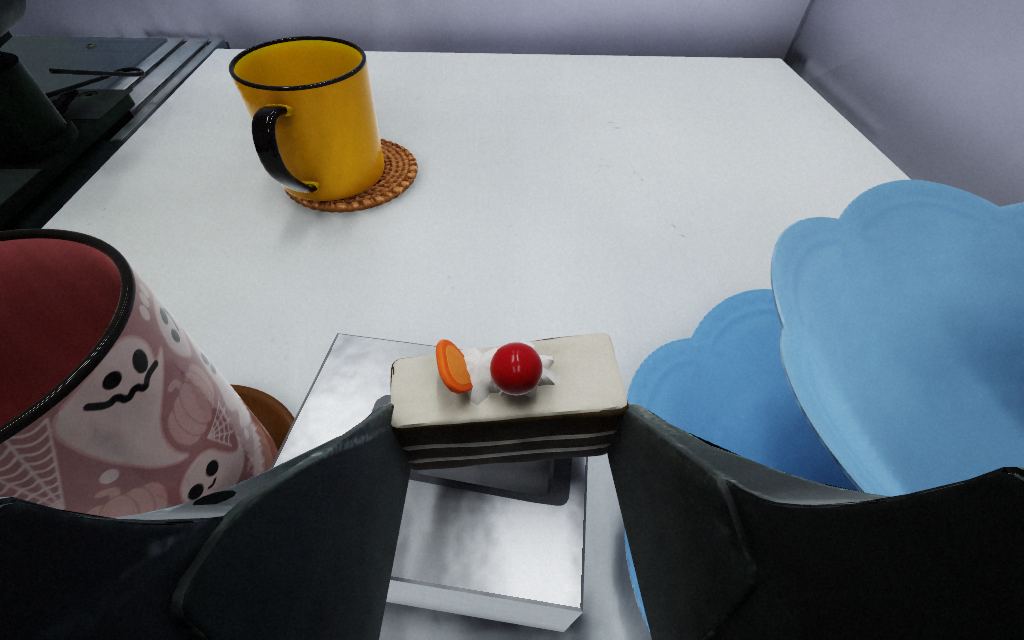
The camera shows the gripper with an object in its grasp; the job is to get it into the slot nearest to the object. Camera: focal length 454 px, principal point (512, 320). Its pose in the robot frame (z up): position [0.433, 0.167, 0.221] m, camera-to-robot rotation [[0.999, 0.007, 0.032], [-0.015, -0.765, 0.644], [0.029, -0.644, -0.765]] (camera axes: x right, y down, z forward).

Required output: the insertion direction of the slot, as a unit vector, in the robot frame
[0.00, 0.00, -1.00]
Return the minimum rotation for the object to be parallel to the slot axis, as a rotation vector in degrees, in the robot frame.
[-4, 1, 0]
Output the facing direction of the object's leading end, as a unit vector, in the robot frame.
[0.02, 0.07, -1.00]
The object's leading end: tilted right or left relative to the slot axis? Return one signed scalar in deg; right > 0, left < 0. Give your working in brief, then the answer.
Leading end at (506, 428)
50 mm back along its center line: (506, 350)
If it were straight, that would be at (509, 338)
The difference has a component of 4.3 px left
At about 3.91 px/mm, that's 4.3 / 3.91 = 1.1 mm
Its top leans asin(1.1 / 50) = 1° that way, so its leading end points right
Answer: 1
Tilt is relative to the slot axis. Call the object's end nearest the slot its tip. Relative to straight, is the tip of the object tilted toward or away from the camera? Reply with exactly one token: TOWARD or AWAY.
AWAY
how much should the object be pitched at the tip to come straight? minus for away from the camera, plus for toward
+4°
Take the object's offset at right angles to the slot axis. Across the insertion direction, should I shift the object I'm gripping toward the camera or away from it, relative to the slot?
I should shift it away from the camera.
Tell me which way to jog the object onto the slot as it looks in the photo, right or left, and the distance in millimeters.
Left, 14.5 millimeters
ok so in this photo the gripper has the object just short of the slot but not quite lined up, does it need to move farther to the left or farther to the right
farther to the left
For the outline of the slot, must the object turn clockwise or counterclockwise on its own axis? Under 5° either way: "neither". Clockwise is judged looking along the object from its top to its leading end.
clockwise
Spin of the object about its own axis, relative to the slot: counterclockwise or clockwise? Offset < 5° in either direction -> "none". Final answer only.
counterclockwise
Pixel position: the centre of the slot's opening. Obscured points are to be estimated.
(467, 444)
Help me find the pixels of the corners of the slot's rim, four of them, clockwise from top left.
(393, 397), (557, 420), (551, 496), (368, 469)
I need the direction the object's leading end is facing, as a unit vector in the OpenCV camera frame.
[-0.01, 0.59, 0.81]
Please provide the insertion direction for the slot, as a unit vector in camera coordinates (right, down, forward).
[-0.03, 0.64, 0.76]
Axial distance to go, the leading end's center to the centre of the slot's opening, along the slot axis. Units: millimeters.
24.7 mm
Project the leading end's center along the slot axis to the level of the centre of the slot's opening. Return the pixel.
(505, 457)
